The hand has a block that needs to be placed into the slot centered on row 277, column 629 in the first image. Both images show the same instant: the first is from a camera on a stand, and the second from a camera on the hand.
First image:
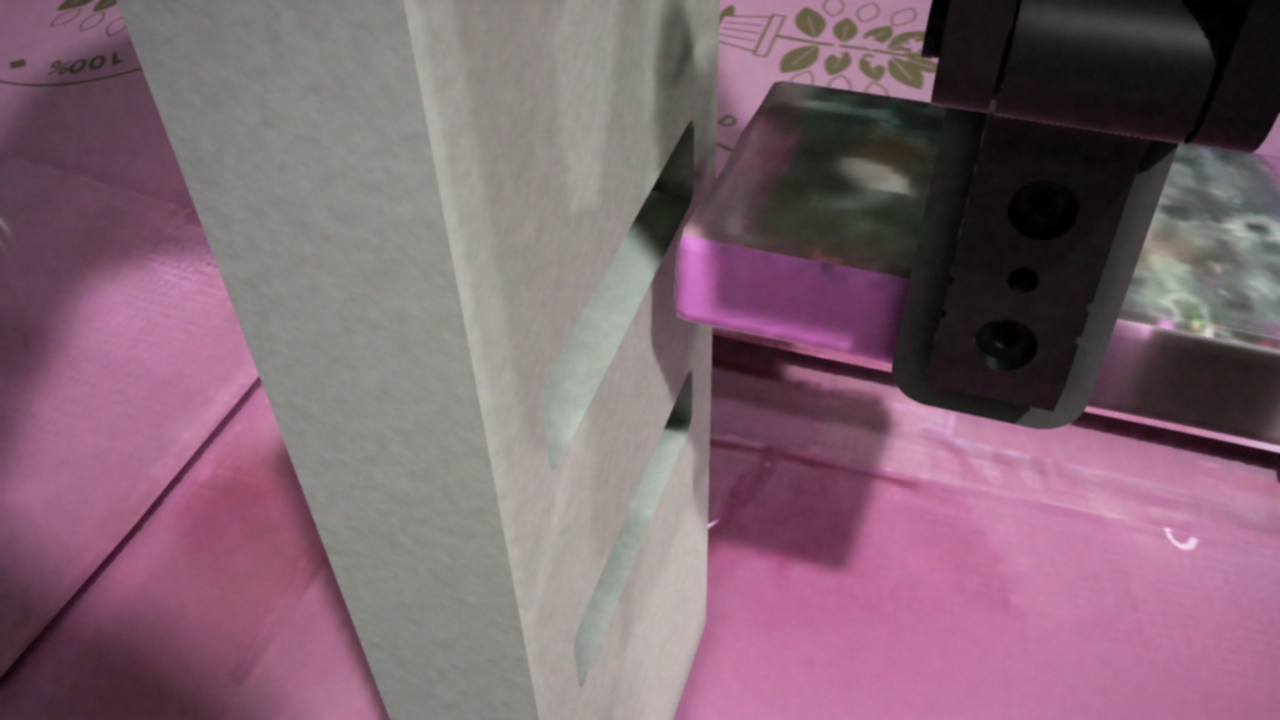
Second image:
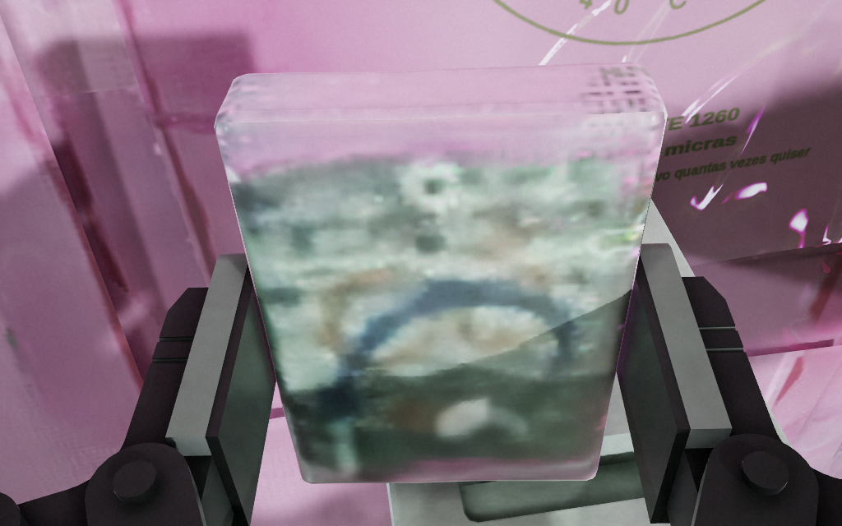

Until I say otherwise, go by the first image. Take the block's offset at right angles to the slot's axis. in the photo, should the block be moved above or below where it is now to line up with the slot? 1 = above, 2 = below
2

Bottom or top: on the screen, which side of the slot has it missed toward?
top

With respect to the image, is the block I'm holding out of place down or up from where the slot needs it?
up

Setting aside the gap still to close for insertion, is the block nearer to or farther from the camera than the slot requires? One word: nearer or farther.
farther
